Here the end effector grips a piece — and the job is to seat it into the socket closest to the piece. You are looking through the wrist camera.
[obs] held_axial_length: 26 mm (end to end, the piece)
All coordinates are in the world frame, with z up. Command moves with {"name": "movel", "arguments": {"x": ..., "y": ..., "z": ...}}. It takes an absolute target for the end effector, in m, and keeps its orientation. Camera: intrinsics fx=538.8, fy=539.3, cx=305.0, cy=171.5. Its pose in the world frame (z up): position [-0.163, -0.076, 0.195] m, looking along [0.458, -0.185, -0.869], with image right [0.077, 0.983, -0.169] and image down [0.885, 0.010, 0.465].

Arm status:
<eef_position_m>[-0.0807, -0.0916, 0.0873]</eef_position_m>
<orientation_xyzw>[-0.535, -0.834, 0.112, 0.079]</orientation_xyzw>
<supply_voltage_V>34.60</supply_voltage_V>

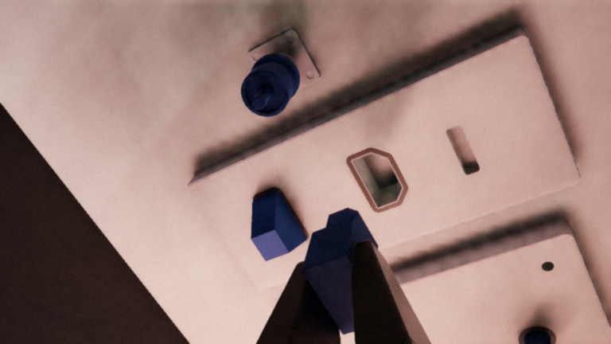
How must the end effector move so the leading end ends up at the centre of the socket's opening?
{"name": "movel", "arguments": {"x": -0.0829, "y": -0.0862, "z": 0.0598}}
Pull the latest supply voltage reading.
34.60 V
